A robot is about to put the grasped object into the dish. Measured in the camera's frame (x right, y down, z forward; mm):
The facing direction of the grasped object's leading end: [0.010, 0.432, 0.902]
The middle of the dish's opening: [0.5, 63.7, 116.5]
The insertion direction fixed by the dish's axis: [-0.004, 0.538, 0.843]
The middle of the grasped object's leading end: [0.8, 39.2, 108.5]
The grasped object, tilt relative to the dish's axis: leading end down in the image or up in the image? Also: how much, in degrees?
Up, 7°
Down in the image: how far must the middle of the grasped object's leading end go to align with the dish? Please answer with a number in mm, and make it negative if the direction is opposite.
16.3
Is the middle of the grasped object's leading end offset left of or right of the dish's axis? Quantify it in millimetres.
Right, 0.2 mm
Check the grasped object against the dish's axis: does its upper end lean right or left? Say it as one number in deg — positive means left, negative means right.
1
